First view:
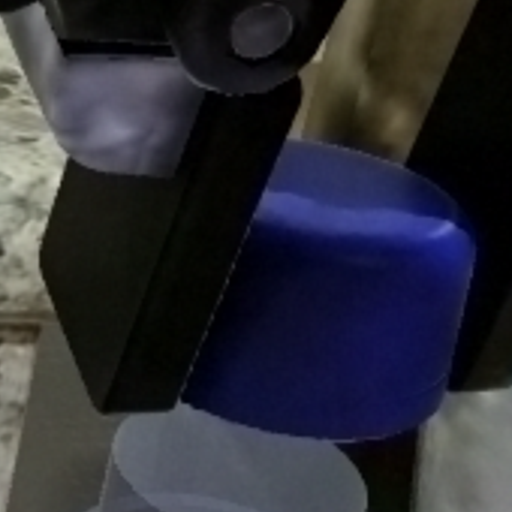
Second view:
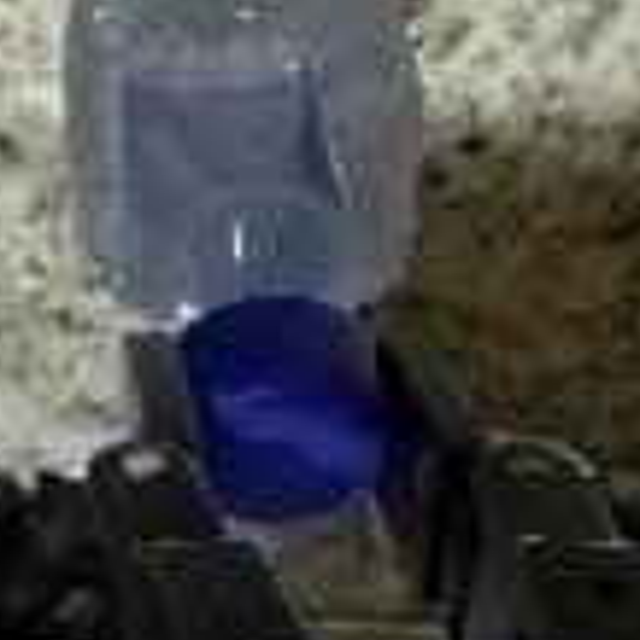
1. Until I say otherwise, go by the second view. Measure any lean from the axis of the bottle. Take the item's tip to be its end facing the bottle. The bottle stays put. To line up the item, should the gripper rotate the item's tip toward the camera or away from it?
Rotate the tip 4° away from the camera.
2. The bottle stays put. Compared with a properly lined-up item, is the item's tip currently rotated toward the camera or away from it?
The tip is rotated 4° toward the camera.
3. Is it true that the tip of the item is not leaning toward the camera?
No
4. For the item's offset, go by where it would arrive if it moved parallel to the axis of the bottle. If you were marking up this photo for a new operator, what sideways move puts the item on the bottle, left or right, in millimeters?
Right, 2.1 mm
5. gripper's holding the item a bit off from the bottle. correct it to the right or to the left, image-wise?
to the right
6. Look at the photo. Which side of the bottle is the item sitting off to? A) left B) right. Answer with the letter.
A
